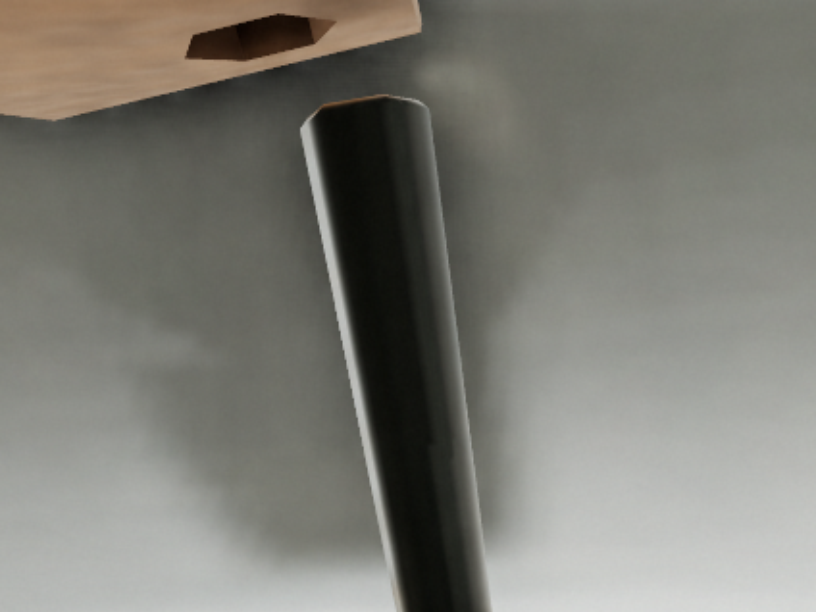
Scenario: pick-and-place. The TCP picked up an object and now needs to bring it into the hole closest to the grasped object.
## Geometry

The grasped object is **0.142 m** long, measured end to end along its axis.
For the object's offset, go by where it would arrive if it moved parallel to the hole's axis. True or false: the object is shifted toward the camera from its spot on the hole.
True
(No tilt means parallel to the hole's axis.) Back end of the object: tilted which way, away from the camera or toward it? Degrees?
Toward the camera, 4°
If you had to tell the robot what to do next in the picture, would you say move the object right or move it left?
I'd say move it left.
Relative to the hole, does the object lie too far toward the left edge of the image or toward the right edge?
It lies too far toward the right edge.
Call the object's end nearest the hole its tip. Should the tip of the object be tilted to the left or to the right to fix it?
The tip should be tilted to the left.
